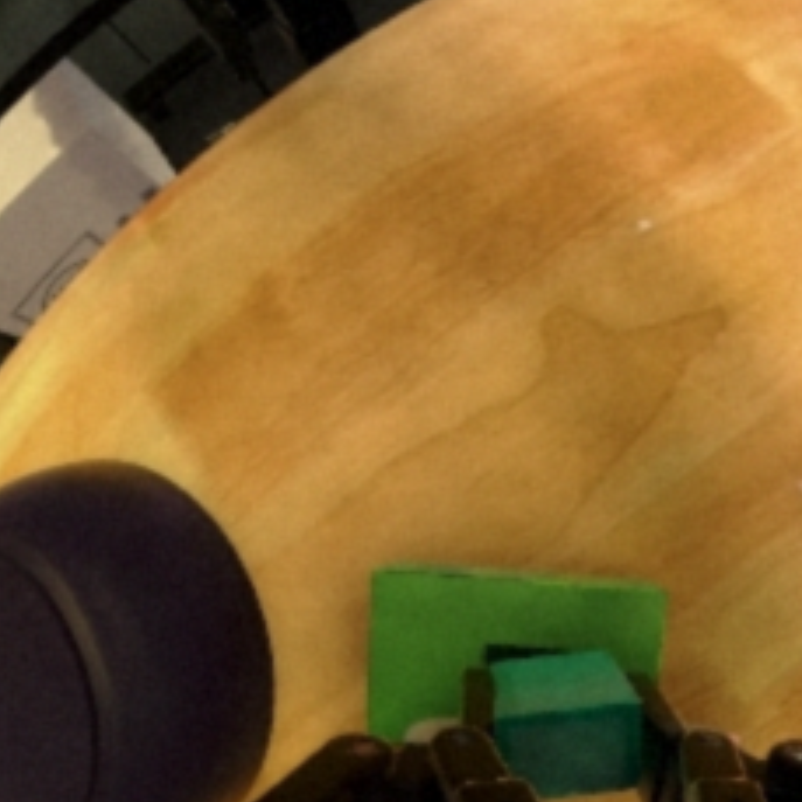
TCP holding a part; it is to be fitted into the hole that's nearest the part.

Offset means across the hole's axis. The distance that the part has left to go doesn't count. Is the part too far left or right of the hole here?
right
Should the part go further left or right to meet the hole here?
left
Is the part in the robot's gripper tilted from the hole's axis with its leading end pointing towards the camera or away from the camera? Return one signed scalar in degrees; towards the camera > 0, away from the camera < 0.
+9
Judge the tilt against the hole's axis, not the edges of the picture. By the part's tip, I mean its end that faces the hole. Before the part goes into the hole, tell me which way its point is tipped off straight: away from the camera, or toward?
Toward
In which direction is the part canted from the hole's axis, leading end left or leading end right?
left
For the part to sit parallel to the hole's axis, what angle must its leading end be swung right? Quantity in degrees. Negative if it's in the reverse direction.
+6
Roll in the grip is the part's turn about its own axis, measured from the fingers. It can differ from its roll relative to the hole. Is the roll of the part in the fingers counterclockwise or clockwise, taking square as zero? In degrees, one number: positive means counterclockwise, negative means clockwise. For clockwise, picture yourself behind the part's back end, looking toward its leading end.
+9
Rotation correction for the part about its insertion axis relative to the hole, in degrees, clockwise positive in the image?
+9
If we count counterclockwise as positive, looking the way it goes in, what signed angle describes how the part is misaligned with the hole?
9°
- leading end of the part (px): (551, 696)
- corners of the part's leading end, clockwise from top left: (487, 660), (609, 647), (611, 730), (495, 742)
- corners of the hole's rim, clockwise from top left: (481, 642), (605, 652), (595, 742), (474, 732)
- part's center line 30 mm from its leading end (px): (566, 750)
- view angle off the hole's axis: 15 degrees
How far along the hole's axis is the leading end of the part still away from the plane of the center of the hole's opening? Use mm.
Can't tell exactly from this far: roughly 3 to 22 mm. A closer look would settle it.
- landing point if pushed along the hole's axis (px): (551, 690)
